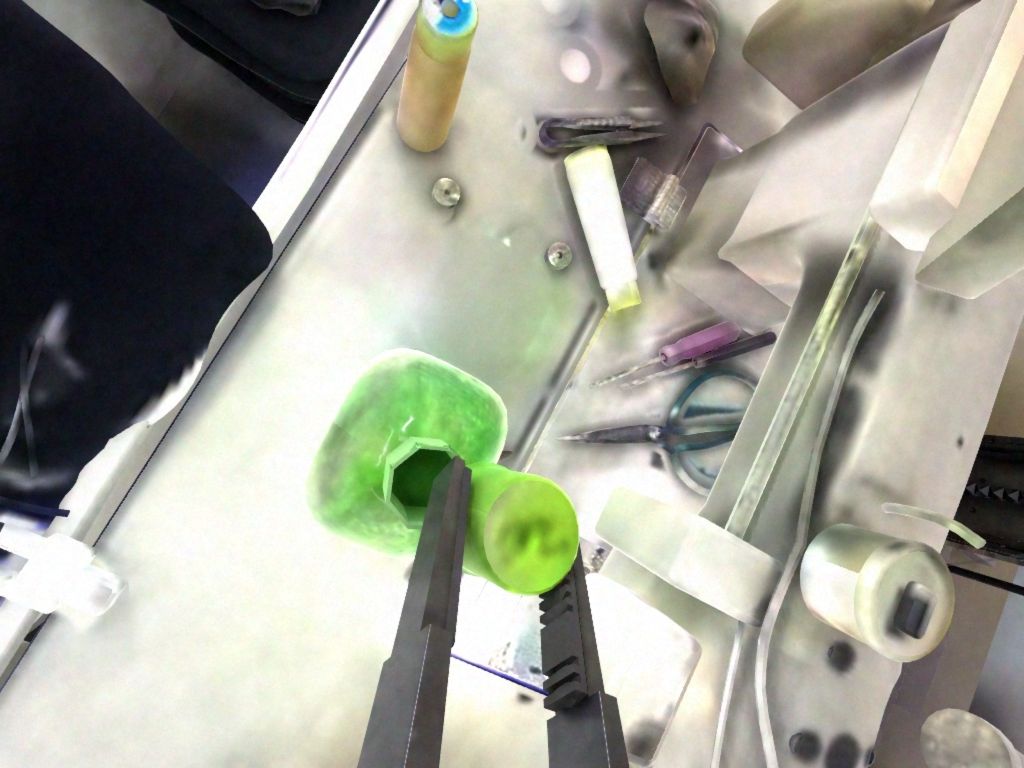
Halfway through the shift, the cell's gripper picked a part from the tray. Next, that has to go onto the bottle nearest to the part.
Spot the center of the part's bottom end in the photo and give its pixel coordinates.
(483, 517)

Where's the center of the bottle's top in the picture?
(430, 487)

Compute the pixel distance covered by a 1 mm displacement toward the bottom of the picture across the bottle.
2.9

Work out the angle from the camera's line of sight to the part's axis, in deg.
25

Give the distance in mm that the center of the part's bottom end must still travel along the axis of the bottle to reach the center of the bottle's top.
Hard to tell from nearly end-on: probably 0 to 9 mm. A side view would help.

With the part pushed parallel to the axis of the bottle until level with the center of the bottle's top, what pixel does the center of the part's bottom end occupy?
(478, 512)

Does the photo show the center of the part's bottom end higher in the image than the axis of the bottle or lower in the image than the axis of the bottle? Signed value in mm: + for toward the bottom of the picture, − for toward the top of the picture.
+9.8

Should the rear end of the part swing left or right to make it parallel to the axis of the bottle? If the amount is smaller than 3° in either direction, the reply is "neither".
left

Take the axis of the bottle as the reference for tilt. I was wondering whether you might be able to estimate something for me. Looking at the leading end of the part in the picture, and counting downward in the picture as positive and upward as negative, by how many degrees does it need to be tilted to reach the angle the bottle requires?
-9°
